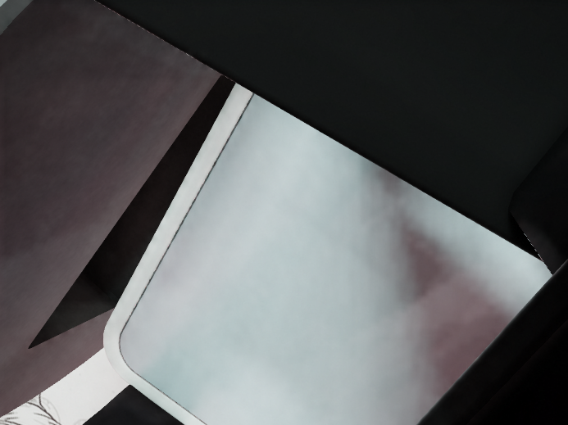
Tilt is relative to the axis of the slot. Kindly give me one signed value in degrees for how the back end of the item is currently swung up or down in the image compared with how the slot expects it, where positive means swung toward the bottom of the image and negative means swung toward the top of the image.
-6°
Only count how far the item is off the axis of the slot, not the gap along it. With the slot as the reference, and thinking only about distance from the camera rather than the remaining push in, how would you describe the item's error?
Closer to the camera than the target
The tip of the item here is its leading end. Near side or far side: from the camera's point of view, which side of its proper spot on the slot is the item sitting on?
Near side
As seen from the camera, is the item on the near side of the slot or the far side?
near
